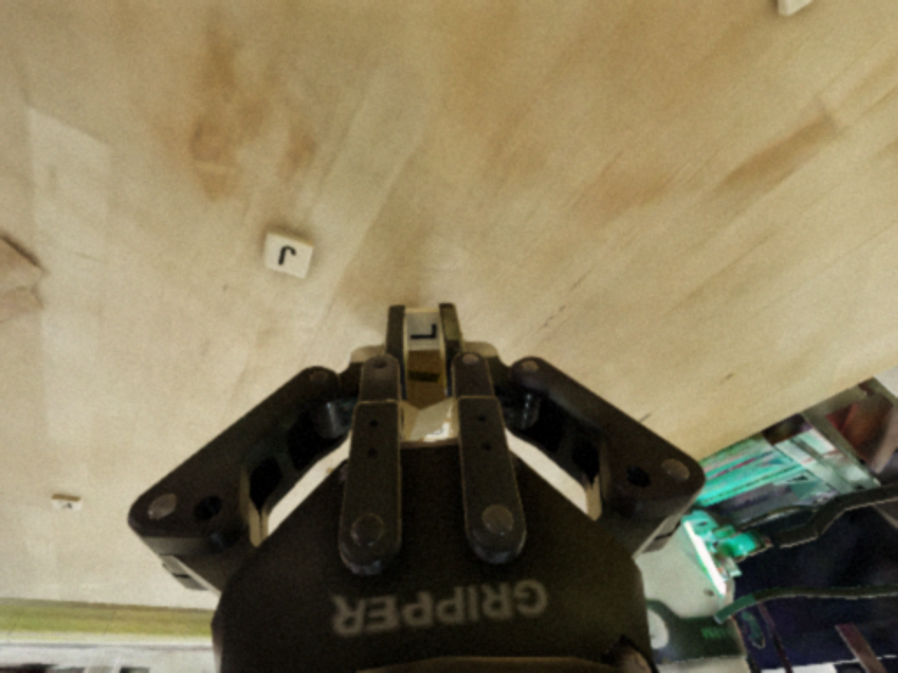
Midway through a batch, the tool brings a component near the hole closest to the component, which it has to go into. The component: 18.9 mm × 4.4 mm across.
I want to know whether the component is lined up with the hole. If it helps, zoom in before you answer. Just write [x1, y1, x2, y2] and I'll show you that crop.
[330, 230, 510, 410]
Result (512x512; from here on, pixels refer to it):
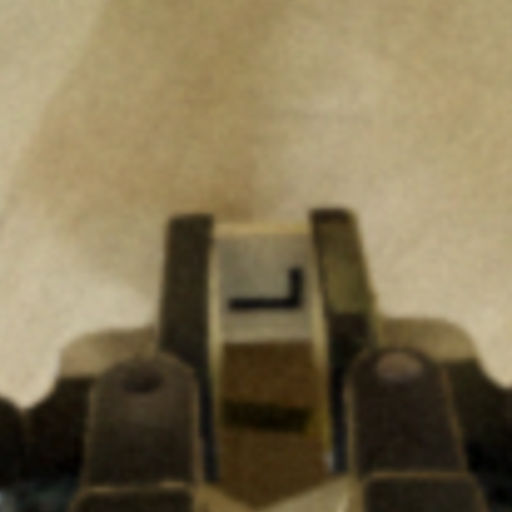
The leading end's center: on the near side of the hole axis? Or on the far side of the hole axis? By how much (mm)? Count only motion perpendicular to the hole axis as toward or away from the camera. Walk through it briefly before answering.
Leading end at (268, 335), hole at (253, 416)
Gap along the axis ≈ 12.9 mm
Pushed straight in, it lands at (252, 388)
Its miss has a component of 25.7 px to the far side
Scale that way ≈ 4.51 px/mm
Offset = 25.7 / 4.51 = 5.7 mm
=> 5.7 mm to the far side
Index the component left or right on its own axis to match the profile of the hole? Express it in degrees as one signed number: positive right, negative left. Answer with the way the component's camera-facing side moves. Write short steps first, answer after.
Across its leading end, its midline runs from (209, 337) to (327, 333)
Matched to the hole, that would run from (209, 338) to (327, 332)
So it's rolled about 2° left
=> 2
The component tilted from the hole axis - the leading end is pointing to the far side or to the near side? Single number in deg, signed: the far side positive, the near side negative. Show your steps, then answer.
If it were straight, the component would be seen about 46° from end-on
It's seen about 59° from end-on
Its tail end leans 59 - 46 = 13° to the far side, so its leading end points to the near side
=> -13
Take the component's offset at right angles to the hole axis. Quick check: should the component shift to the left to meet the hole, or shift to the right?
It should shift to the right.
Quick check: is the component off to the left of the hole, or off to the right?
It's off to the left.
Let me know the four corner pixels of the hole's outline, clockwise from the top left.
(192, 395), (313, 409), (315, 436), (191, 422)
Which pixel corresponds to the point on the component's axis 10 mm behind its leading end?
(266, 280)
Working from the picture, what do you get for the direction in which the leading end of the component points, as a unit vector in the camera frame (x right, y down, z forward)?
[0.00, 0.87, 0.49]
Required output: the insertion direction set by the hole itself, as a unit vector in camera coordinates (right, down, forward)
[-0.25, 0.71, 0.66]
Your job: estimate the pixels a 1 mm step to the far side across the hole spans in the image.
4.6
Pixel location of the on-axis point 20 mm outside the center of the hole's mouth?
(279, 331)
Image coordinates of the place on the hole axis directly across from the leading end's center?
(269, 362)
